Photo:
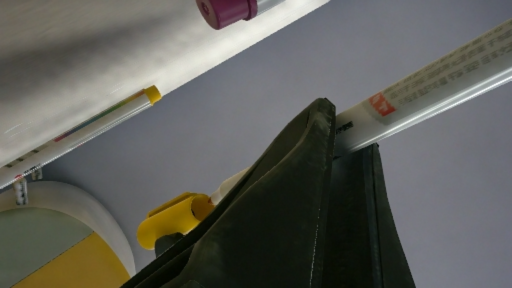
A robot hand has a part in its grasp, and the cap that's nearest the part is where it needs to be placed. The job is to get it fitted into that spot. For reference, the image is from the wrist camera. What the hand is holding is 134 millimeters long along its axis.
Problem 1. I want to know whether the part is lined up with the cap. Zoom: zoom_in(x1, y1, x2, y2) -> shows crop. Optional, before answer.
zoom_in(150, 140, 250, 240)
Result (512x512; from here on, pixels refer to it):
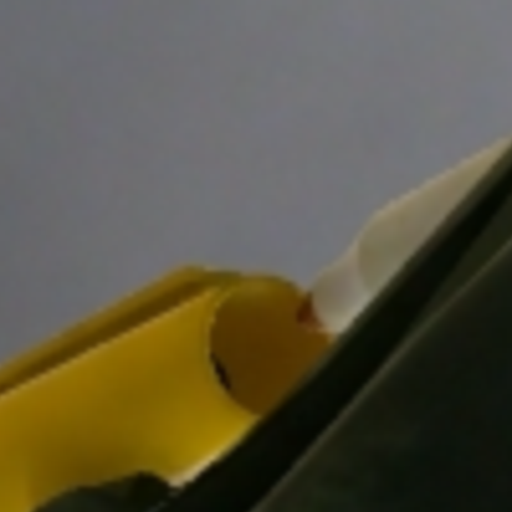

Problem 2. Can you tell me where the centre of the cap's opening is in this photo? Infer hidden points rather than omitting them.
(270, 351)

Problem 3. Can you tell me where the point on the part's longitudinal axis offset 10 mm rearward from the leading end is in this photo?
(382, 278)

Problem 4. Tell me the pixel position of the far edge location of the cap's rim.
(321, 324)

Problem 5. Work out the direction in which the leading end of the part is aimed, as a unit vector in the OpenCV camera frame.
[-0.58, 0.34, 0.74]

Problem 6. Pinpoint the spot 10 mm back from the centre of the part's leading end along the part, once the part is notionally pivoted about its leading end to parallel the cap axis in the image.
(382, 277)

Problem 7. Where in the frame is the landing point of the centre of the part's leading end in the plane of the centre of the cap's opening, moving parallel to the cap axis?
(295, 322)

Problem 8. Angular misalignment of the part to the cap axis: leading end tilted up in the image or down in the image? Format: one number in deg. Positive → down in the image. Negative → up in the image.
0

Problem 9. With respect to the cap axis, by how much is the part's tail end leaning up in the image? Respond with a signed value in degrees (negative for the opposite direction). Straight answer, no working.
0

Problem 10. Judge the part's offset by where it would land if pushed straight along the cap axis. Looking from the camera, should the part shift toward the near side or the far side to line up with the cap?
Near side

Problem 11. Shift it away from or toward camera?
Toward
